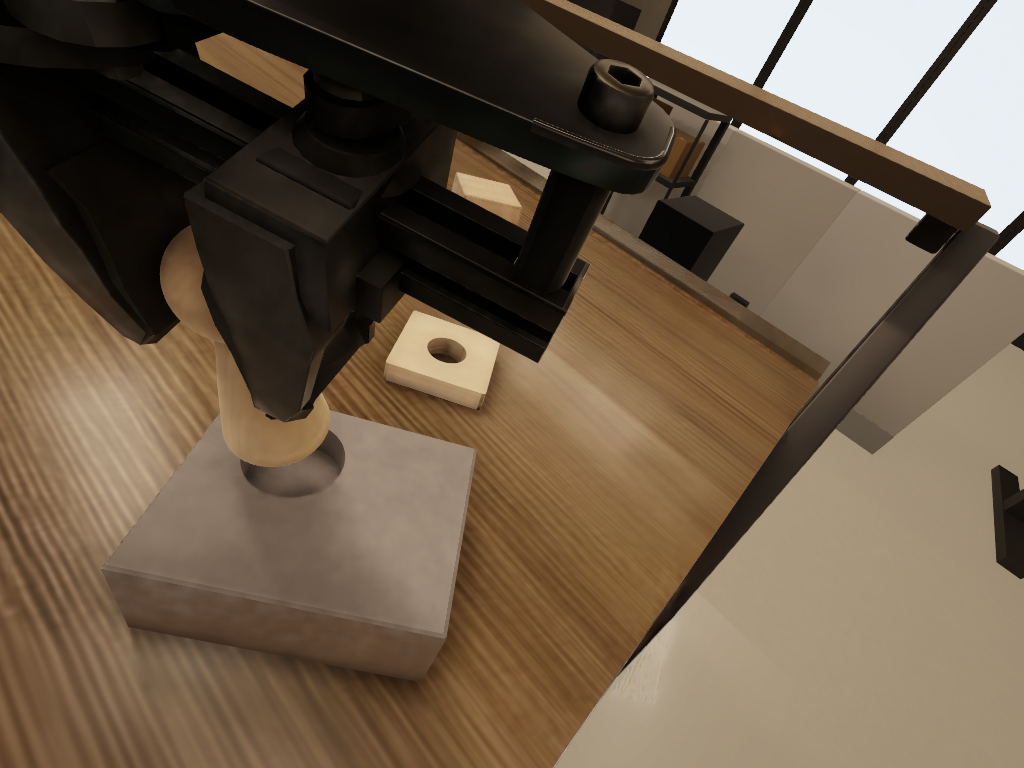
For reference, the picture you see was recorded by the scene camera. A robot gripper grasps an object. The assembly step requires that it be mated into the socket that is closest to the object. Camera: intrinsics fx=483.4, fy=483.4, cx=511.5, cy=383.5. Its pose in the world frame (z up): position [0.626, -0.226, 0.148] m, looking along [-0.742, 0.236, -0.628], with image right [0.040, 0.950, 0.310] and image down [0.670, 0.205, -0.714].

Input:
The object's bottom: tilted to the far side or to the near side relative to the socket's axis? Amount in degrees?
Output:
Far side, 14.2 deg
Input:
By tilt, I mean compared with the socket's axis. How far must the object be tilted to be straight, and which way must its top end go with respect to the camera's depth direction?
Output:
14.2 degrees, top end away from the camera
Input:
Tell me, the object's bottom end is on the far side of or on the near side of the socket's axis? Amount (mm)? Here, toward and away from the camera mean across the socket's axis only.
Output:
Near side, 2 mm
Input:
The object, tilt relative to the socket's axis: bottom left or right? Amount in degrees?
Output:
Right, 7.0 deg
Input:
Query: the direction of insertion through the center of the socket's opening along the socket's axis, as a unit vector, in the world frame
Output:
[0.00, 0.00, -1.00]
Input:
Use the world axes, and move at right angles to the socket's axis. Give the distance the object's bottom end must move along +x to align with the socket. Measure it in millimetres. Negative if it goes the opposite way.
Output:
-3
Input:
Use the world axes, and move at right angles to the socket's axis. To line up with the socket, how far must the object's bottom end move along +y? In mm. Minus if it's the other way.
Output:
4
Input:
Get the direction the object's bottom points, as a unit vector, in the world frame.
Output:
[-0.27, 0.06, -0.96]
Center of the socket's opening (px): (294, 456)
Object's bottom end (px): (278, 421)
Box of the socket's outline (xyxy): [240, 421, 345, 497]
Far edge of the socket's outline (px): (295, 420)
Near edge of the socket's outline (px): (294, 497)
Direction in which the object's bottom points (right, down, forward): [-0.26, 0.52, 0.81]
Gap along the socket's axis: 17 mm
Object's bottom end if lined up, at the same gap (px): (296, 416)
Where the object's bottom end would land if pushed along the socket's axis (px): (277, 462)
